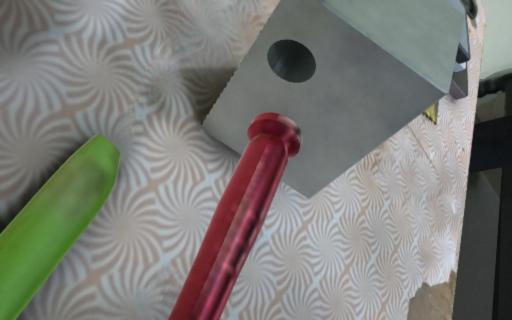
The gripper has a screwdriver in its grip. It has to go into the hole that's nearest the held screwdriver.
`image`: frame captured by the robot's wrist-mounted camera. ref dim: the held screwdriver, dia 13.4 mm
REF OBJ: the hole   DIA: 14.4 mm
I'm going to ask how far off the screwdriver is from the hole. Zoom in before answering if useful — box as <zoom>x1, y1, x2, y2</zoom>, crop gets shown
<zoom>120, 0, 430, 310</zoom>
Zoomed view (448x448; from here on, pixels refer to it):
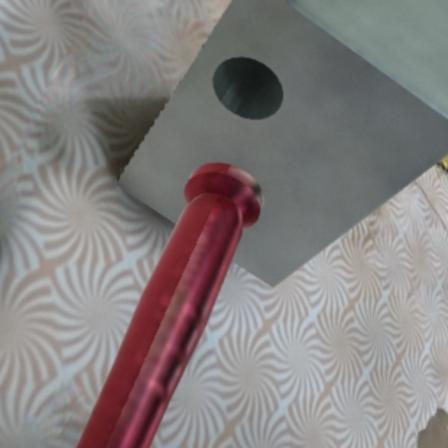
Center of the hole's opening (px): (247, 89)
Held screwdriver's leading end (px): (227, 189)
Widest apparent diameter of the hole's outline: 75 px
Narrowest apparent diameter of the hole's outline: 58 px
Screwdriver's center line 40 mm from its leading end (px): (140, 385)
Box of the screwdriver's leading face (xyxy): [190, 158, 265, 217]
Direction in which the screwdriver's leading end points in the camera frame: [0.32, -0.70, 0.64]
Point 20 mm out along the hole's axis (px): (210, 155)
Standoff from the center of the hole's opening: 25.5 mm
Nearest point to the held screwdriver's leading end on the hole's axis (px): (198, 175)
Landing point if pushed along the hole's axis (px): (272, 101)
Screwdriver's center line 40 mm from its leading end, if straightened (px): (125, 385)
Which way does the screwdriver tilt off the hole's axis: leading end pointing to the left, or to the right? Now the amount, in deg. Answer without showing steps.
Left, 2°
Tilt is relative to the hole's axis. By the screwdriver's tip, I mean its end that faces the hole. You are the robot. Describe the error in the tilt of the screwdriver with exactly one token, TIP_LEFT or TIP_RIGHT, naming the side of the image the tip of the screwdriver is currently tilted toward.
TIP_LEFT
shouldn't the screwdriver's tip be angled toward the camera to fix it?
yes
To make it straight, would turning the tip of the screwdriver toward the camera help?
Yes
